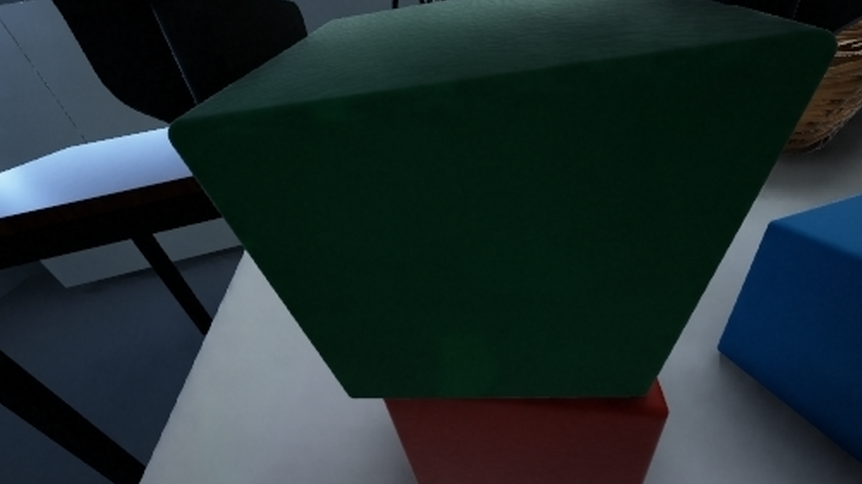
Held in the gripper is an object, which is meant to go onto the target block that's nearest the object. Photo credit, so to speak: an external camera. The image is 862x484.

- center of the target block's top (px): x=513, y=301
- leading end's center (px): x=484, y=291
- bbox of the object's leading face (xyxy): [347, 215, 650, 402]
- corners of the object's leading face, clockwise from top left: x=391, y=230, x=578, y=215, x=650, y=400, x=347, y=402
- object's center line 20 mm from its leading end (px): x=478, y=218
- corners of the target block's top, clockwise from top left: x=432, y=244, x=611, y=241, x=675, y=415, x=373, y=386
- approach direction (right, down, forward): [0.15, 0.82, 0.55]
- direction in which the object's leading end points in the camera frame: [0.15, 0.73, 0.67]
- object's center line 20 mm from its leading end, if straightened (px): x=476, y=209
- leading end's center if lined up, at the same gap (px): x=512, y=285
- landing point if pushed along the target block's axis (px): x=486, y=307

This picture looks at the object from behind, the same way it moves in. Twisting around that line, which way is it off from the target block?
Counterclockwise.

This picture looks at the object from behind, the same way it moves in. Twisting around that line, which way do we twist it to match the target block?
Clockwise.

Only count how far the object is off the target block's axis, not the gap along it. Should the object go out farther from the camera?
Yes

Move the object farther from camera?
Yes

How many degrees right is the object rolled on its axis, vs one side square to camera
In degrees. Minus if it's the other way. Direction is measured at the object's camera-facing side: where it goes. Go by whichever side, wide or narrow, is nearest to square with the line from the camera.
-1.9

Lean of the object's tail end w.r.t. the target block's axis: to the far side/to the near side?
near side

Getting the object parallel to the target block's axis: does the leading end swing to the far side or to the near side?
near side

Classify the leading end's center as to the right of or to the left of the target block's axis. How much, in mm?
6.1 mm left

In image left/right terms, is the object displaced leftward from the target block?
Yes

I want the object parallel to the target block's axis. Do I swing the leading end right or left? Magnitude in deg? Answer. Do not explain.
0.9° right

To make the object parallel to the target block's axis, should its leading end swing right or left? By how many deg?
0.9° right
